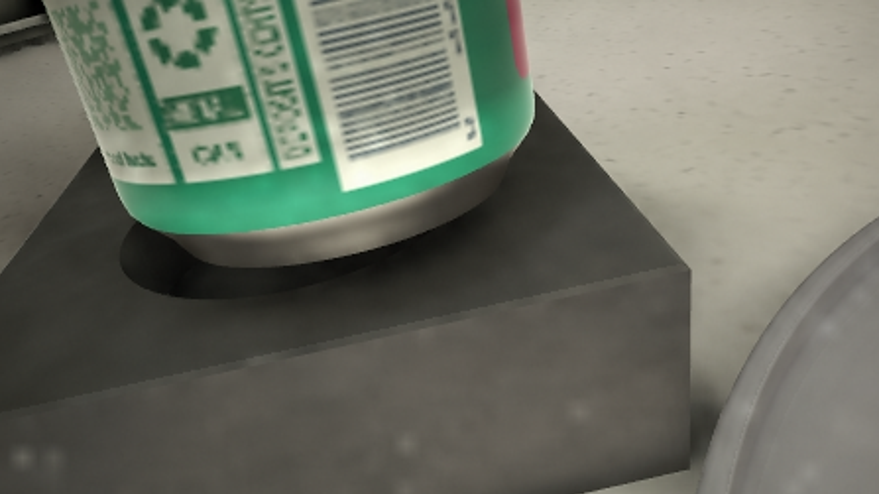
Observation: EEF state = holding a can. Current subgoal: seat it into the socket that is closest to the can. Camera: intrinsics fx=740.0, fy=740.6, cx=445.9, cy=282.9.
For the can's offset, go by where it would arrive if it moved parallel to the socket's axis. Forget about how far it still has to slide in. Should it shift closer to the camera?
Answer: No
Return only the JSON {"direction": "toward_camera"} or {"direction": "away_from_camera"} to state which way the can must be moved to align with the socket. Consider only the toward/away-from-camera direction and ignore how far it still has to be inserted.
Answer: {"direction": "away_from_camera"}
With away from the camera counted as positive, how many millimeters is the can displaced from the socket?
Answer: -16.8 mm
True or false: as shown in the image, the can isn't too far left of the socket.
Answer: True
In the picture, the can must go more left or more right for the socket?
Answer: More left
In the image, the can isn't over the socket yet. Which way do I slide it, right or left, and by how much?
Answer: Left, 7.4 mm
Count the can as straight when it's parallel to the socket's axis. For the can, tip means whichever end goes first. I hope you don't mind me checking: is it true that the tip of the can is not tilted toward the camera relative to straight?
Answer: No
